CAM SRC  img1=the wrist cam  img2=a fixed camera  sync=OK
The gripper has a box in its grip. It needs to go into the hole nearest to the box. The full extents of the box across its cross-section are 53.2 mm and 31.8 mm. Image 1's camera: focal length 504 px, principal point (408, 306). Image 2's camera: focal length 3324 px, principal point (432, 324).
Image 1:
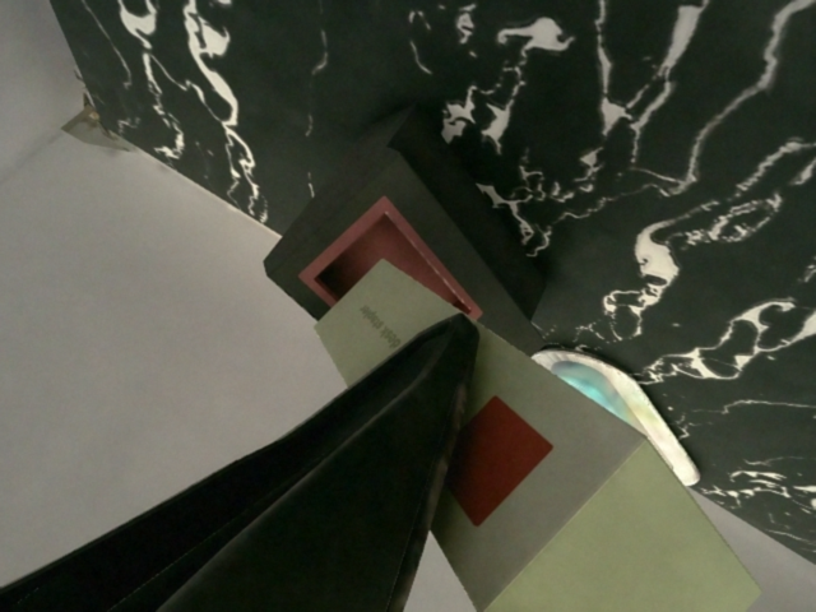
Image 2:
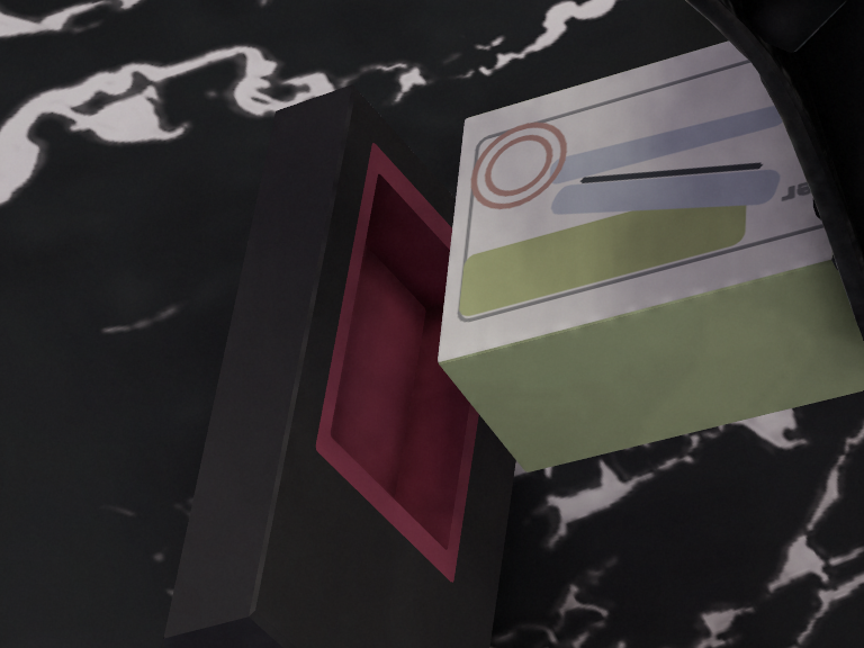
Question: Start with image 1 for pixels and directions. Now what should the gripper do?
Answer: Swing the box's tail end 2 degrees to the left and 5 degrees toward the bottom of the picture, pivoting on its leading end. Shift the box 7.6 mm to the right and 6.9 mm toward the top of the picture. Then push it straight in.
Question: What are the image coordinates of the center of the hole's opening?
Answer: (398, 296)
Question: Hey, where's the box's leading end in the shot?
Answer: (398, 341)
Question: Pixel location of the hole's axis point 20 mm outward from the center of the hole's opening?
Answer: (415, 317)
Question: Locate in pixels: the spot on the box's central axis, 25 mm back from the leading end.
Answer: (426, 371)
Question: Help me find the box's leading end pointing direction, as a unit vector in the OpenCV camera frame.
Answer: [-0.36, -0.30, 0.89]
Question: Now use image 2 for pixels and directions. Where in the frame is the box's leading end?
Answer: (494, 294)
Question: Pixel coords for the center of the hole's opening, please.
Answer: (412, 359)
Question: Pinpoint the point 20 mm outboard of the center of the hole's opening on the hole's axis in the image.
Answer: (510, 330)
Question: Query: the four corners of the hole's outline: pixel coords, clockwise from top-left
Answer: (378, 172), (487, 290), (447, 551), (329, 435)
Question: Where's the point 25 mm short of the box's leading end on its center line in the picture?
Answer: (629, 257)
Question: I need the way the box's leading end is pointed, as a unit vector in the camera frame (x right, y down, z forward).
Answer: [-0.88, 0.24, 0.41]
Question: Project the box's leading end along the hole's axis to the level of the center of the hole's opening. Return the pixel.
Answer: (379, 328)
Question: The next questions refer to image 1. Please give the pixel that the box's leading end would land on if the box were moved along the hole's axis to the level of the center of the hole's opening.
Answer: (379, 315)
